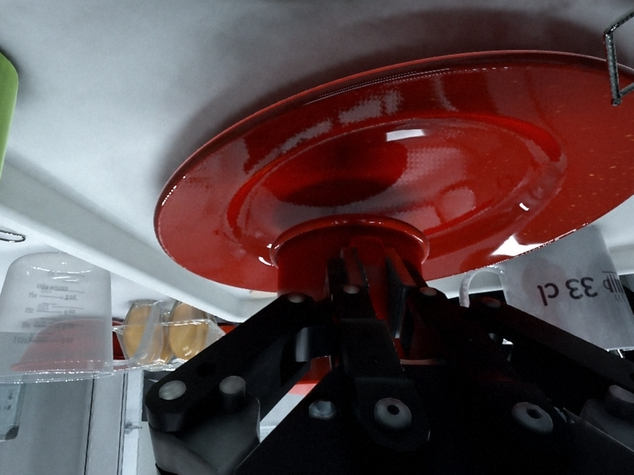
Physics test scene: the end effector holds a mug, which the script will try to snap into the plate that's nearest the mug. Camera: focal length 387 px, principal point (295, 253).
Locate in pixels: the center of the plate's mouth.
(391, 235)

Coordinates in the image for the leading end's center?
(347, 249)

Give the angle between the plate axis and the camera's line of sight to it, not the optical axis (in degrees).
69.3°

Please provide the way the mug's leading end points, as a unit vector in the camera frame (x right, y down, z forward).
[0.03, -0.91, 0.41]

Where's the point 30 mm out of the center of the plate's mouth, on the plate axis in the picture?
(399, 284)

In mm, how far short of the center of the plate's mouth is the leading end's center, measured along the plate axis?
5 mm

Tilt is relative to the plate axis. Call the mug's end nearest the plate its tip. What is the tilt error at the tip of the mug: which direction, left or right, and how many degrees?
Right, 5.0°

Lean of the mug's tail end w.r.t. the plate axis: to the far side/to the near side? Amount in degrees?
Near side, 5.7°

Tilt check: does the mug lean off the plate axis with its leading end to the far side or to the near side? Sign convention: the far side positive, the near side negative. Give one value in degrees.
5.7

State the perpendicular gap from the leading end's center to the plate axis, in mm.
26 mm
